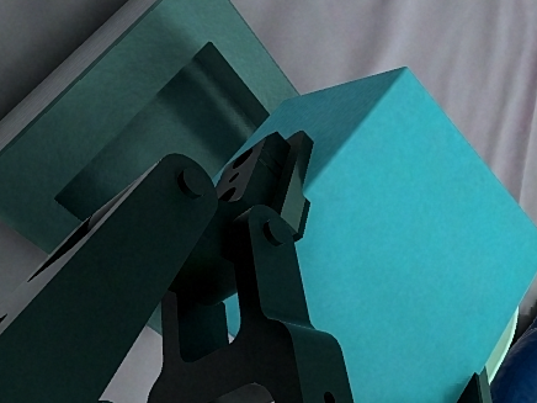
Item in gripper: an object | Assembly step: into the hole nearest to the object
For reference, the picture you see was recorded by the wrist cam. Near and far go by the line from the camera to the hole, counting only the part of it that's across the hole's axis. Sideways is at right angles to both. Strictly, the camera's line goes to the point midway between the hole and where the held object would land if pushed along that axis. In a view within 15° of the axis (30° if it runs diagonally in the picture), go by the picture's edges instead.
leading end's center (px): [287, 242]
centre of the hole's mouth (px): [205, 184]
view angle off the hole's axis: 29°
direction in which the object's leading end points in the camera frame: [-0.45, 0.00, 0.89]
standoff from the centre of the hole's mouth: 24.7 mm
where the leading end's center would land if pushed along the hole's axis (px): [250, 224]

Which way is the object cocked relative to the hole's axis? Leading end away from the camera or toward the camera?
away

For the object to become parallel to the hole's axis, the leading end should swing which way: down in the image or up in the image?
up

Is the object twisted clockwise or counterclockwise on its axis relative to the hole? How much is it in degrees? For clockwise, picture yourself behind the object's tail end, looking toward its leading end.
1° clockwise

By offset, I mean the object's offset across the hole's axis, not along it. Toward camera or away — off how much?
25.0 mm away from the camera.

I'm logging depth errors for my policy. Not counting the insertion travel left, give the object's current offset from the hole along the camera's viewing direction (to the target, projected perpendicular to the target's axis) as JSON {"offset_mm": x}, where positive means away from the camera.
{"offset_mm": 25.0}
